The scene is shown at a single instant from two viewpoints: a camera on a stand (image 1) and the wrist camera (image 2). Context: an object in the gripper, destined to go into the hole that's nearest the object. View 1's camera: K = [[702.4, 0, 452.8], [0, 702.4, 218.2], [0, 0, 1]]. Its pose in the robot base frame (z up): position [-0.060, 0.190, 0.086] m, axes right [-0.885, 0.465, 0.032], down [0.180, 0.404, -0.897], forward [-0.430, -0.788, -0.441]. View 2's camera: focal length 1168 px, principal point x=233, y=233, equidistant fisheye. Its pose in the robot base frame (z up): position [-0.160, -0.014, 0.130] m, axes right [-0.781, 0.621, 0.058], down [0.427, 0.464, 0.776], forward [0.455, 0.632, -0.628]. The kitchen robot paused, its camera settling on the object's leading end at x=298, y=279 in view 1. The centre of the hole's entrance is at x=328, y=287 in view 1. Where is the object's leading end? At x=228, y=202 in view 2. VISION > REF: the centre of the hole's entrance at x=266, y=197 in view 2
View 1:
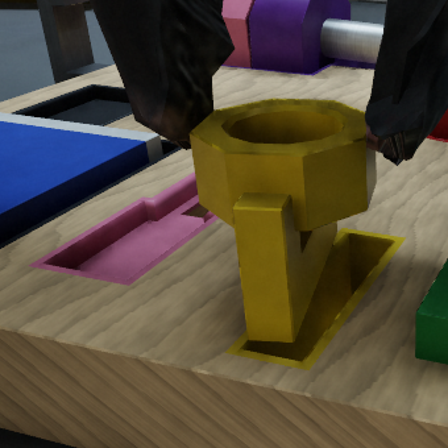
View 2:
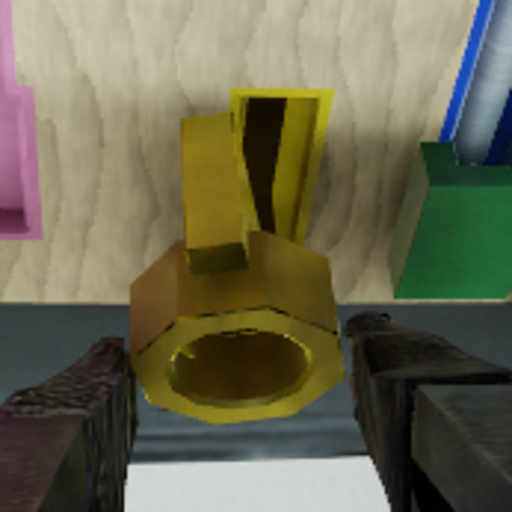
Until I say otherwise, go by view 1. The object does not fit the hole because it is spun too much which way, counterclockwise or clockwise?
counterclockwise
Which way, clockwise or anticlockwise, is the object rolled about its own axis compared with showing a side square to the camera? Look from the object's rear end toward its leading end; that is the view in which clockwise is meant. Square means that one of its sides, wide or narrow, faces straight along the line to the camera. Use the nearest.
Clockwise
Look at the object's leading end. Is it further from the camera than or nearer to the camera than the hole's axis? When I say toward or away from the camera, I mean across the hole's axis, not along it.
Further
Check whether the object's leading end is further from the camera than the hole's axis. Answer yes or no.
Yes
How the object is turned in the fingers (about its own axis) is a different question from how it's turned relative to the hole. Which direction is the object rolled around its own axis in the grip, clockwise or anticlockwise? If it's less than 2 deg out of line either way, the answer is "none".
Anticlockwise
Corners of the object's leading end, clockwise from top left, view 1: x=301, y=230, x=337, y=232, x=294, y=343, x=247, y=341
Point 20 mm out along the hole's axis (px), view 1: x=322, y=178
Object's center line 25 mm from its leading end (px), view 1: x=287, y=141
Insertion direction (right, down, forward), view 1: [-0.03, 0.90, 0.44]
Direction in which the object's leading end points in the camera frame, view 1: [-0.03, 0.90, 0.44]
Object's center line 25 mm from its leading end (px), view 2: x=238, y=351
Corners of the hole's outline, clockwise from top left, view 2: x=244, y=98, x=318, y=99, x=283, y=279, x=222, y=279
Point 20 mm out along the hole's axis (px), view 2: x=277, y=313
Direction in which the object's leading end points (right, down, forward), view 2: [-0.05, -0.78, 0.63]
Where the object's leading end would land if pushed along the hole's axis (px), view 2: x=228, y=198
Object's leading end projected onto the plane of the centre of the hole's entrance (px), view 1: x=299, y=283
